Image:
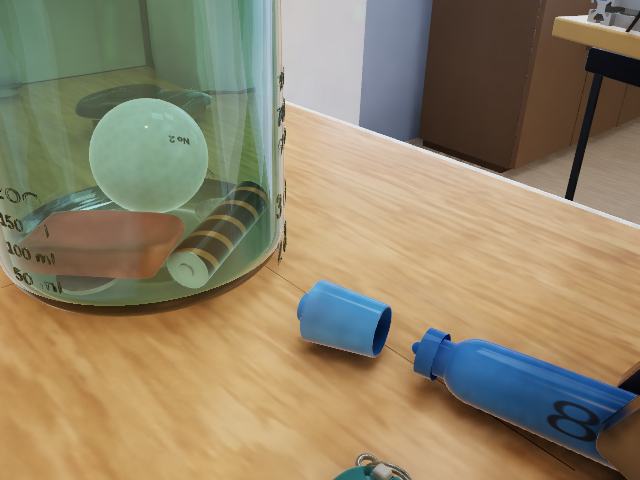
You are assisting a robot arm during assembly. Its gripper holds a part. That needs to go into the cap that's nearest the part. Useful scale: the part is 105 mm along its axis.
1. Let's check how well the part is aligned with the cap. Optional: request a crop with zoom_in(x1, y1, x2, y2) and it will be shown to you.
zoom_in(300, 170, 600, 470)
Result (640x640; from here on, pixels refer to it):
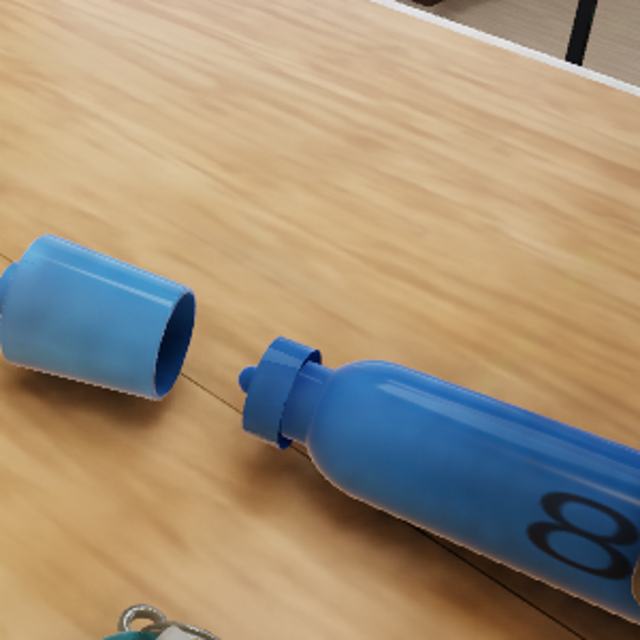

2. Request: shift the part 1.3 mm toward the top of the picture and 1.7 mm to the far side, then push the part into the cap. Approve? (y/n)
No. Tilt the part's back end 4° toward the top of the picture and 4° to the far side, pivoting on its leading end. Then make that move, and slide it straight in.

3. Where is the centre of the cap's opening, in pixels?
x=175, y=344

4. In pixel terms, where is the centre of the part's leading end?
x=239, y=375

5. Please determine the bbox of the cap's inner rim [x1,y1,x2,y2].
[154, 292, 195, 396]

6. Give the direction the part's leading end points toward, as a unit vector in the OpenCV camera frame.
[-0.84, -0.28, 0.47]

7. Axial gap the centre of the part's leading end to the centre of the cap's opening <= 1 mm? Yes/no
No

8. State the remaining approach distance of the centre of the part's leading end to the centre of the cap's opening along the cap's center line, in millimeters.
9.5 mm

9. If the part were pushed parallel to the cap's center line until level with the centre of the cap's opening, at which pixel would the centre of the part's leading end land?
x=169, y=352

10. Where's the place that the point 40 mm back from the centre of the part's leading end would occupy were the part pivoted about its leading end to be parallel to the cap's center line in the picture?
x=572, y=481

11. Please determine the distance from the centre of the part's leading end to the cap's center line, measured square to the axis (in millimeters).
2.1 mm
